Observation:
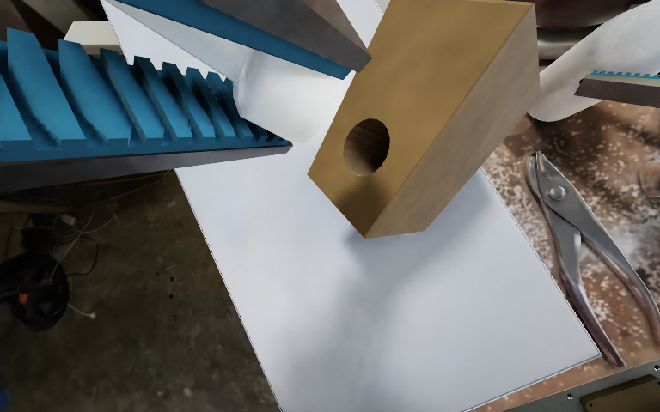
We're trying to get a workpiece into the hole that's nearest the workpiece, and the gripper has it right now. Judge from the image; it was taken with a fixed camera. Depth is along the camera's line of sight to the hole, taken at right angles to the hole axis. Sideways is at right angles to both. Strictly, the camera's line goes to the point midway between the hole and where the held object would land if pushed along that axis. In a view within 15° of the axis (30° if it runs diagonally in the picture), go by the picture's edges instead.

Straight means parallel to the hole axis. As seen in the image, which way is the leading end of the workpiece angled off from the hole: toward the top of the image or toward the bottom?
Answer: bottom

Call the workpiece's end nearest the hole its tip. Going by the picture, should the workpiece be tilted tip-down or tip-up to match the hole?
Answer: tip-up

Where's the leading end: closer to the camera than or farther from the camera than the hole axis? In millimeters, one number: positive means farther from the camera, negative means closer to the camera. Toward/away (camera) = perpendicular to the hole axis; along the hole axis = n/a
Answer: -7

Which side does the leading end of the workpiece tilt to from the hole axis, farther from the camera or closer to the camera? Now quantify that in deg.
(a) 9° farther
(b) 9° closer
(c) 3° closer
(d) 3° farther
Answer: b

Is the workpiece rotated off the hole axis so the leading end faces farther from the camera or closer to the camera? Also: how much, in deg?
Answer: closer, 9°
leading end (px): [311, 104]
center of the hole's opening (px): [364, 147]
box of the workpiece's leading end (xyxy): [288, 62, 340, 143]
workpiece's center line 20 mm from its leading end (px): [219, 45]
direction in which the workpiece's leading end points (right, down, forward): [0.74, 0.22, 0.63]
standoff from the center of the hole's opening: 33 mm
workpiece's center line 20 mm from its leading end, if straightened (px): [219, 61]
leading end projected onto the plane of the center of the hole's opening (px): [386, 139]
